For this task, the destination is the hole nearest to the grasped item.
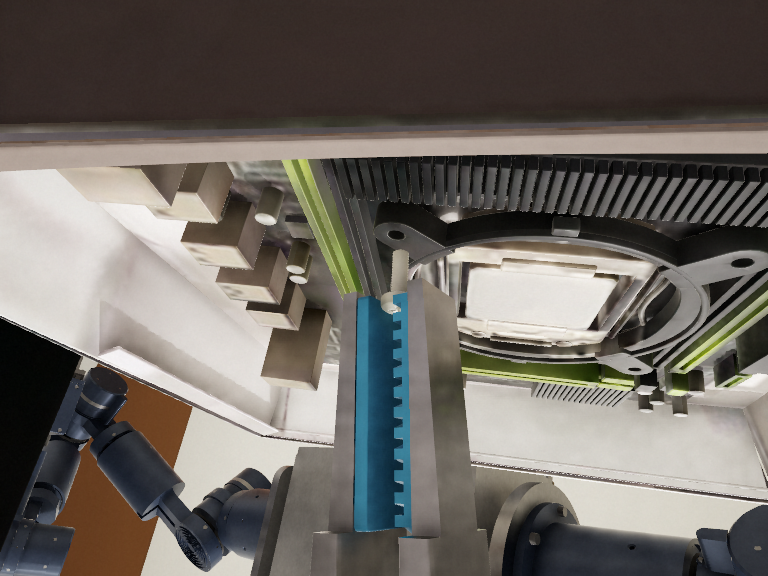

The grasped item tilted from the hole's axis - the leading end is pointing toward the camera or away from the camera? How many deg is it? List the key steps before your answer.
Leading end at [400, 252]
10 mm back along its center line: [399, 289]
If it were straight, that would be at [394, 289]
The difference has a component of 0.0 px away from the camera
At about 1.8 px/mm, that's 0.0 / 1.8 = 0.0 mm
Its tail end leans asin(0.0 / 10) = 0° that way
So: 0 deg
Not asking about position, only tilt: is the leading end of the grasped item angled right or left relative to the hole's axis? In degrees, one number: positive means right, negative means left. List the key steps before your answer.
Leading end at [400, 252]
10 mm back along its center line: [399, 289]
If it were straight, that would be at [394, 289]
The difference has a component of 4.7 px right
At about 4.29 px/mm, that's 4.7 / 4.29 = 1.1 mm
Its tail end leans asin(1.1 / 10) = 6° that way, so its leading end points left
So: -6
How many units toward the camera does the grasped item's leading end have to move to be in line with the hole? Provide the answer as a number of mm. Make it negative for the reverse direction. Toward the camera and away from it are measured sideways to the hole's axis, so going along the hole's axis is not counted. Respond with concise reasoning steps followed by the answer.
Leading end at [400, 252], hole at [396, 235]
Gap along the axis ≈ 5.5 mm
Pushed straight in, it lands at [404, 232]
Its miss has a component of 4.1 px toward the camera
Scale that way ≈ 2.08 px/mm
Offset = 4.1 / 2.08 = 2.0 mm
So: -2.0
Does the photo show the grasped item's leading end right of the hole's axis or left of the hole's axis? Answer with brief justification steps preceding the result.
Leading end at [400, 252], hole at [396, 235]
Gap along the axis ≈ 5.5 mm
Pushed straight in, it lands at [404, 232]
Its miss has a component of 7.4 px right
Scale that way ≈ 4.05 px/mm
Offset = 7.4 / 4.05 = 1.8 mm
So: right
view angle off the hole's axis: 59 deg
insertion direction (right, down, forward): [0.16, -0.89, 0.42]
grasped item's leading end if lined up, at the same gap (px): [392, 254]
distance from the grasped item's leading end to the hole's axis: 2.7 mm
